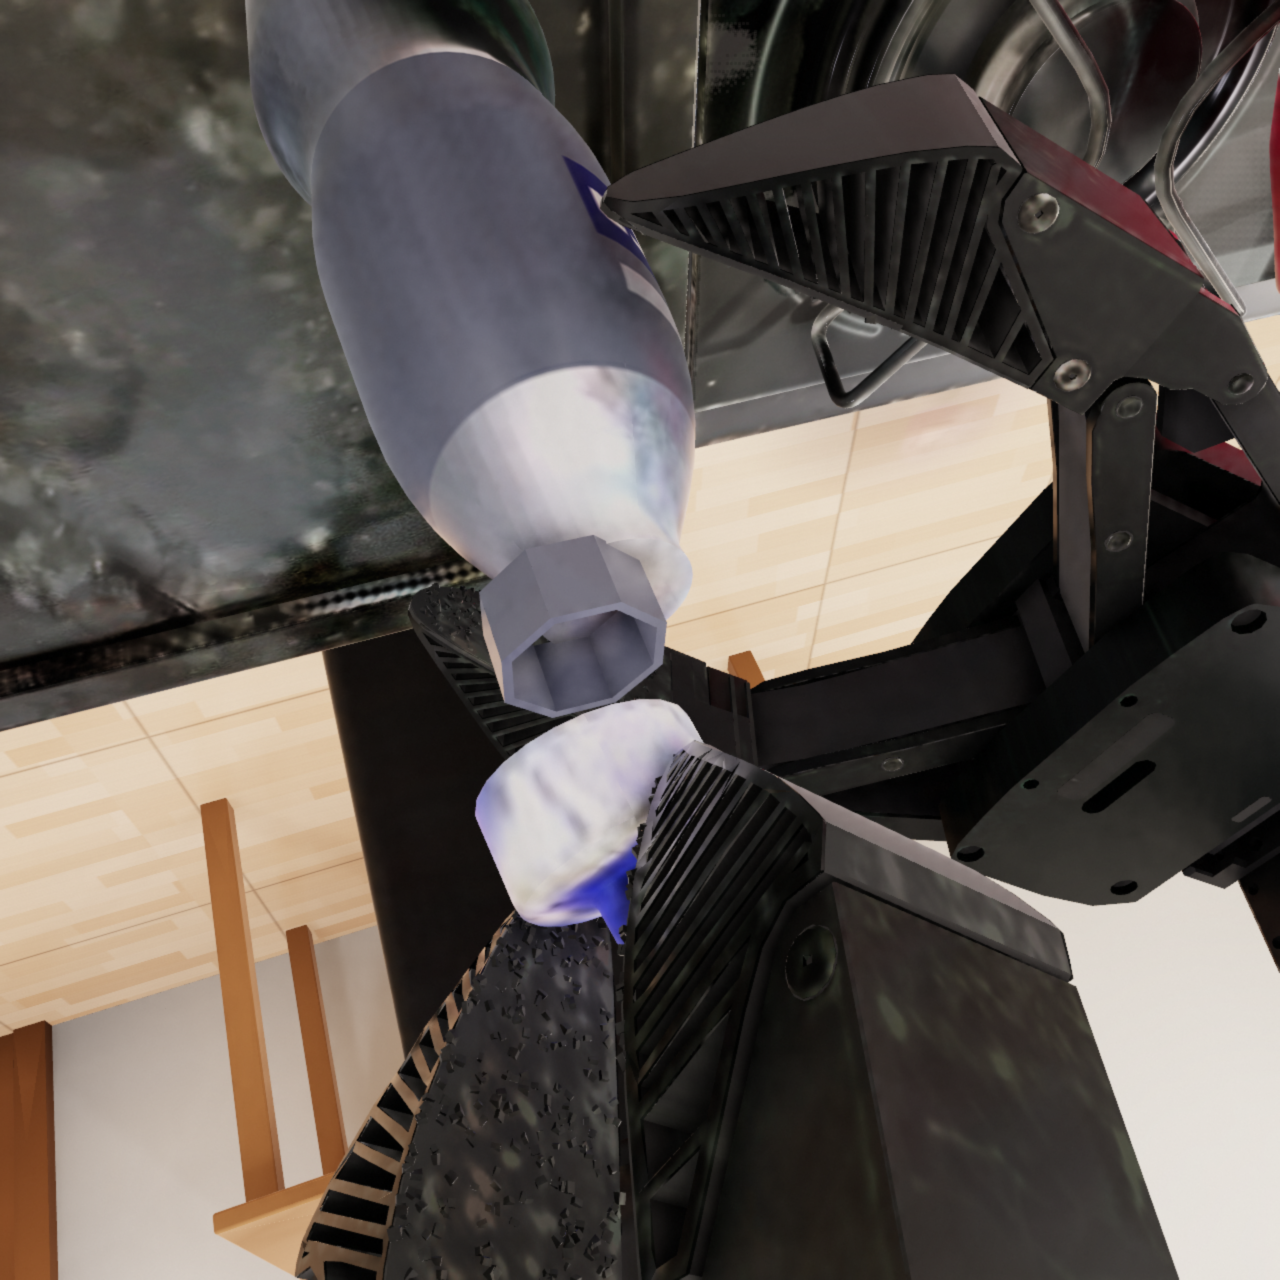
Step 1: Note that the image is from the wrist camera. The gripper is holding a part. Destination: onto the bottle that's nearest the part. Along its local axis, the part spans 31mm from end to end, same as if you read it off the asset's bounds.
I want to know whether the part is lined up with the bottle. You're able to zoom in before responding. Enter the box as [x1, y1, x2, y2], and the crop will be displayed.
[320, 510, 740, 930]
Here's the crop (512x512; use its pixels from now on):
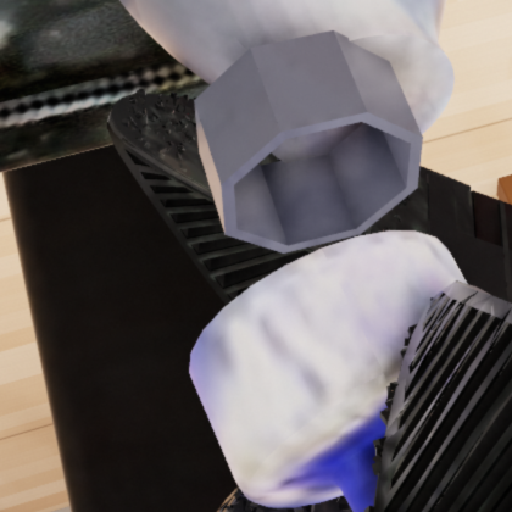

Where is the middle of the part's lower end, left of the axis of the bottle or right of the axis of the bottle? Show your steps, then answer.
Leading end at [320, 312], bottle at [323, 186]
Gap along the axis ≈ 14.8 mm
Pushed straight on, it lands at [282, 202]
Its miss has a component of 44.7 px left
Scale that way ≈ 8.99 px/mm
Offset = 44.7 / 8.99 = 5.0 mm
Final answer: left

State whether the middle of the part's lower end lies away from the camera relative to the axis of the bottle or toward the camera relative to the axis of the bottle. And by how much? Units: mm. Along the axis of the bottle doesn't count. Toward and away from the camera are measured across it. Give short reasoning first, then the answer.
Leading end at [320, 312], bottle at [323, 186]
Gap along the axis ≈ 14.8 mm
Pushed straight on, it lands at [282, 202]
Its miss has a component of 0.9 px away from the camera
Scale that way ≈ 5.04 px/mm
Offset = 0.9 / 5.04 = 0.2 mm
Final answer: away, 0.2 mm

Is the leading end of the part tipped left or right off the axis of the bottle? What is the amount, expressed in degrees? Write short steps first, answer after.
Leading end at [320, 312]
10 mm back along its center line: [360, 393]
If it were straight, that would be at [349, 393]
The difference has a component of 10.6 px right
At about 9.87 px/mm, that's 10.6 / 9.87 = 1.1 mm
Its tail end leans asin(1.1 / 10) = 6° that way, so its leading end points left
Final answer: left, 6 degrees

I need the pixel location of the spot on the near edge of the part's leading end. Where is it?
[299, 254]

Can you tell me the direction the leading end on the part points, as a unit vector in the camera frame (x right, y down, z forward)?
[-0.43, -0.78, 0.46]

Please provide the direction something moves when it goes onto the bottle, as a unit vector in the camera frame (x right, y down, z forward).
[-0.32, -0.76, 0.56]
